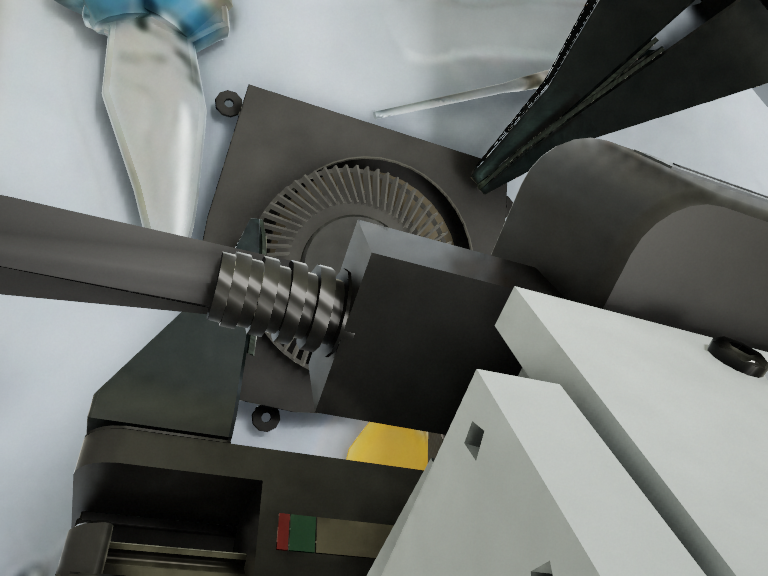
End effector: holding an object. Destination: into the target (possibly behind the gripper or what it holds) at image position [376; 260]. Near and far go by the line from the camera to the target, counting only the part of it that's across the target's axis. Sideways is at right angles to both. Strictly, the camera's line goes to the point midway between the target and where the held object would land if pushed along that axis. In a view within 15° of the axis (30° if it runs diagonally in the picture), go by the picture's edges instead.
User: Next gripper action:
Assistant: Shift the object 8.3 mm away from the viewer. Then push it straight in.
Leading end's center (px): [353, 272]
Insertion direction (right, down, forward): [-0.30, 0.12, 0.95]
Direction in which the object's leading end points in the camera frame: [-0.31, 0.09, 0.95]
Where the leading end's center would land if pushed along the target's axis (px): [351, 273]
